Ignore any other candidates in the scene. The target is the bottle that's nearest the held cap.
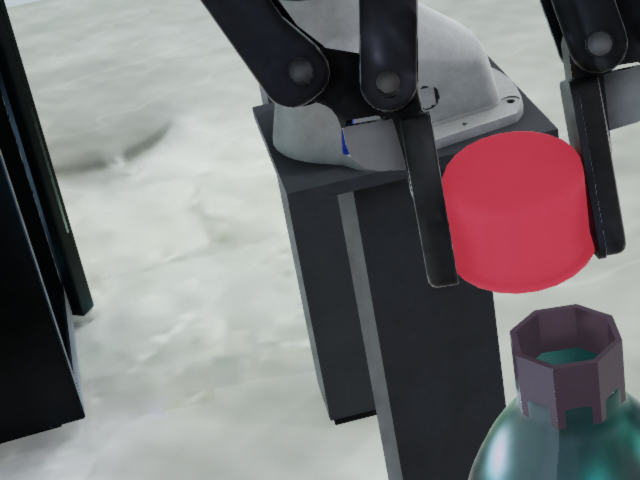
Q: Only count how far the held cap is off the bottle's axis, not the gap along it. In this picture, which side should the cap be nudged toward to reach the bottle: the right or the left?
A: It should be nudged toward the right.
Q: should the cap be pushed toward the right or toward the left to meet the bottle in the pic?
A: toward the right
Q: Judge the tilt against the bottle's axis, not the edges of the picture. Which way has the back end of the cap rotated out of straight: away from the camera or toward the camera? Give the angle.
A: Toward the camera, 10°
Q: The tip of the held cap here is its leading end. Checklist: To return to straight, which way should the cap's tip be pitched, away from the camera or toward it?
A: The tip should be pitched 10° toward the camera.
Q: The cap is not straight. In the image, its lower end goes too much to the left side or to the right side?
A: right
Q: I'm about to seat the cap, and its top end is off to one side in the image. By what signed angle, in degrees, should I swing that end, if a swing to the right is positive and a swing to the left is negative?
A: 2°
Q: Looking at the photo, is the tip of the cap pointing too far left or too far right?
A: It's pointing too far right.
